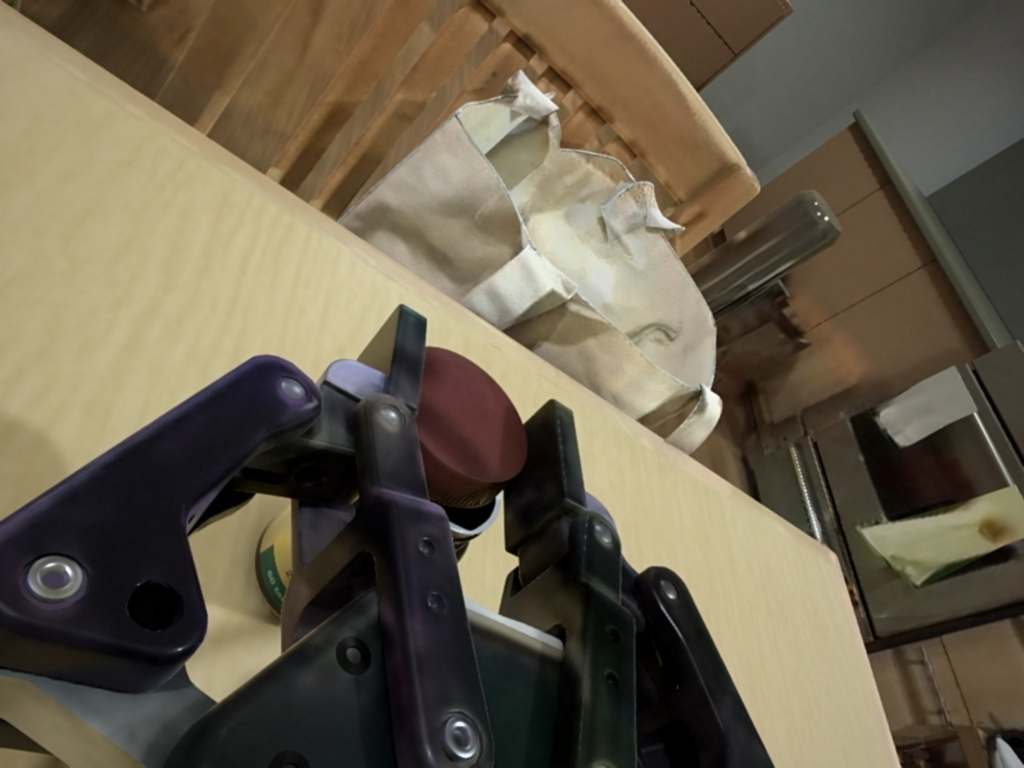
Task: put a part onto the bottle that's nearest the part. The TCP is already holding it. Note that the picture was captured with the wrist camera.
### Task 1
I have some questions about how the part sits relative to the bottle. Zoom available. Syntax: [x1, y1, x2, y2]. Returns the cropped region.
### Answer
[140, 200, 650, 710]
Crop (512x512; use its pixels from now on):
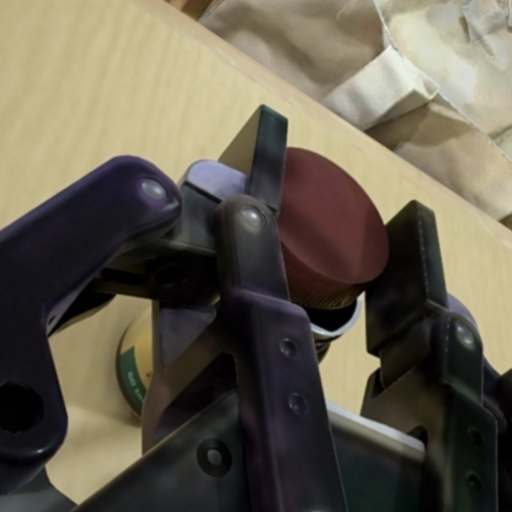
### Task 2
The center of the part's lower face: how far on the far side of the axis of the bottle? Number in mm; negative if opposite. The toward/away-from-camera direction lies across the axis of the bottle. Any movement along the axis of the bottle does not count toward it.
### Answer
-25.1
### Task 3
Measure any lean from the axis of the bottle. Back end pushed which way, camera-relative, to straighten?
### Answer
Toward the camera.
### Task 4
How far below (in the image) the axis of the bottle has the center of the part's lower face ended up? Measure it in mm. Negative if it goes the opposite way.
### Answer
-12.6
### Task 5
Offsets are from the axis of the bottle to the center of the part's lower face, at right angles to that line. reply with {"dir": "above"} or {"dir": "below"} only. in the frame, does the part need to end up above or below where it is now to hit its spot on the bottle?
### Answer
{"dir": "below"}
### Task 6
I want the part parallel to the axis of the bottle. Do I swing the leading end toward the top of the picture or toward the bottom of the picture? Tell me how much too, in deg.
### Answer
up, 7°
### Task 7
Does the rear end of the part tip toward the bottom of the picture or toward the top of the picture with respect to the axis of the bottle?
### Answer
up
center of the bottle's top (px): (319, 278)
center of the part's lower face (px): (300, 235)
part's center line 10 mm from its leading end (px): (324, 213)
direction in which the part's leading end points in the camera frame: [-0.63, 0.58, 0.51]
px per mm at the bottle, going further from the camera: 2.3
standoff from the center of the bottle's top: 25.6 mm
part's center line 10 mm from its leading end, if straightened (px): (326, 218)
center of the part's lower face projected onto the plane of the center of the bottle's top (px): (242, 276)
